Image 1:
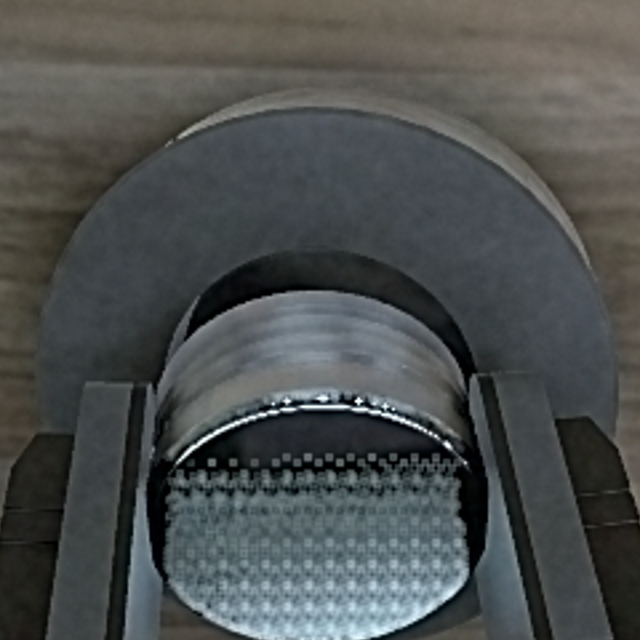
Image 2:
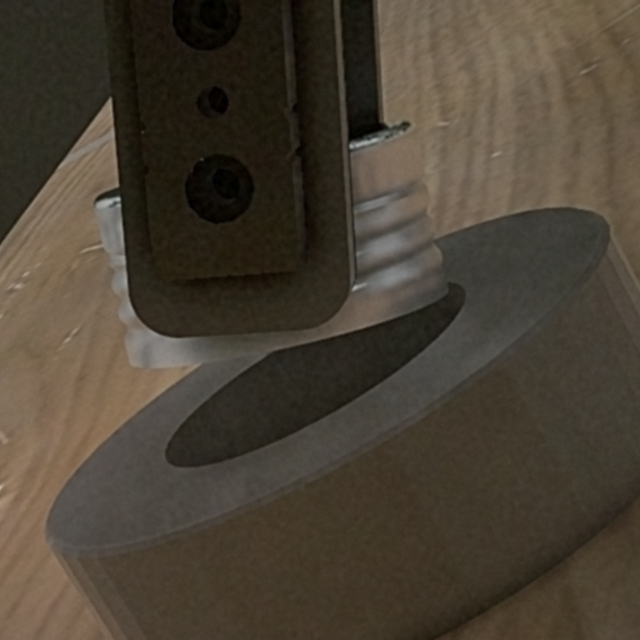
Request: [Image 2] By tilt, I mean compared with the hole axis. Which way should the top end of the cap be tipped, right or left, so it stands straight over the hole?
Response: It should be tipped left.
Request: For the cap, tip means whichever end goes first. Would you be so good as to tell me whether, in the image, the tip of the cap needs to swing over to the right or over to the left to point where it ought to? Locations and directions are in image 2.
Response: It needs to swing 17.3° over to the right.
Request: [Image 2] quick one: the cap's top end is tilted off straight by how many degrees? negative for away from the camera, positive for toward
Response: -5.3°
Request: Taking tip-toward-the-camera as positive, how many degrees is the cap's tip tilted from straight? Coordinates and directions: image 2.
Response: 5.3 degrees
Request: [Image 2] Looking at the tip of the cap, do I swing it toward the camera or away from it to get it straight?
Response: Away
